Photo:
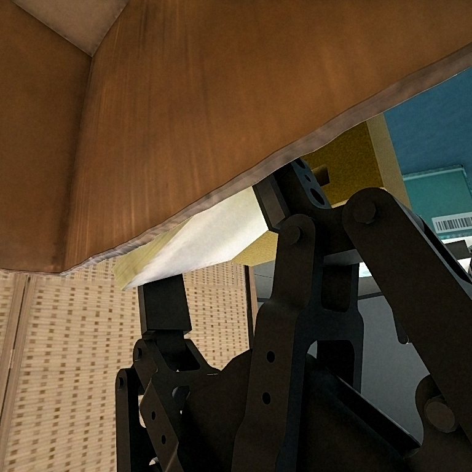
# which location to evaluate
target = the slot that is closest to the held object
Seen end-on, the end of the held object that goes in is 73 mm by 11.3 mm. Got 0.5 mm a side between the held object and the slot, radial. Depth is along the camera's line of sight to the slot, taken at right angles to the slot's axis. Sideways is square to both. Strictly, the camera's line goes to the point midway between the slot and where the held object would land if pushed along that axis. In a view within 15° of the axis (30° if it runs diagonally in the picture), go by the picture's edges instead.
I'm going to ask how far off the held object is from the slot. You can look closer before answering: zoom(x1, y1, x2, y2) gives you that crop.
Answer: zoom(130, 70, 390, 330)
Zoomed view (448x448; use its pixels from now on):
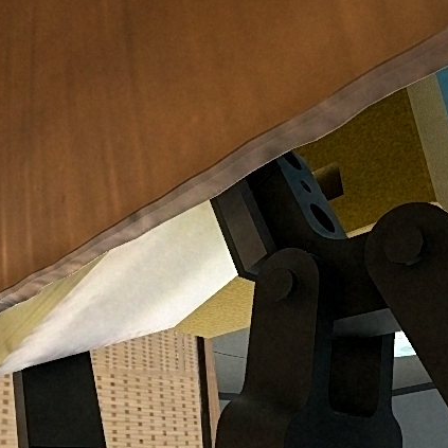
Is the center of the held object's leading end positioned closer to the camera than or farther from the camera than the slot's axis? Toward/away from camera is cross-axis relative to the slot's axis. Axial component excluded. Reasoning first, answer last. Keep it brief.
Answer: Leading end at [233, 257], slot at [243, 220]
Gap along the axis ≈ 7.3 mm
Pushed straight in, it lands at [246, 263]
Its miss has a component of 21.3 px closer to the camera
Scale that way ≈ 2.19 px/mm
Offset = 21.3 / 2.19 = 9.7 mm
Answer: Closer
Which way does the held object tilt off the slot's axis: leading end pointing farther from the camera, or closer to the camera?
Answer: Farther
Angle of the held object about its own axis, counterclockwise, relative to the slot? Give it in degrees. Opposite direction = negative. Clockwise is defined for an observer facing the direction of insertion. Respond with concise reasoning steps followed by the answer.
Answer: Across its leading end, its midline runs from [224, 244] to [242, 271]
Matched to the slot, that would run from [228, 242] to [238, 273]
So it's rolled about 18° counterclockwise
Answer: 18
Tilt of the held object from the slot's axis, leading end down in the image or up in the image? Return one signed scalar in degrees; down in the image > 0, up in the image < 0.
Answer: -14
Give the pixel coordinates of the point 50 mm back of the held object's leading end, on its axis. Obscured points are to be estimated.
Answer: [133, 267]
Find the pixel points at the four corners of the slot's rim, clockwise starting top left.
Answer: [167, 240], [337, 160], [344, 194], [169, 268]
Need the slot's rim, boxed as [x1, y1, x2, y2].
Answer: [167, 160, 344, 268]
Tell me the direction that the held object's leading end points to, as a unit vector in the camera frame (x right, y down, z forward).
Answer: [0.59, -0.09, 0.80]
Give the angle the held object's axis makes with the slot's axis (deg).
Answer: 20 deg
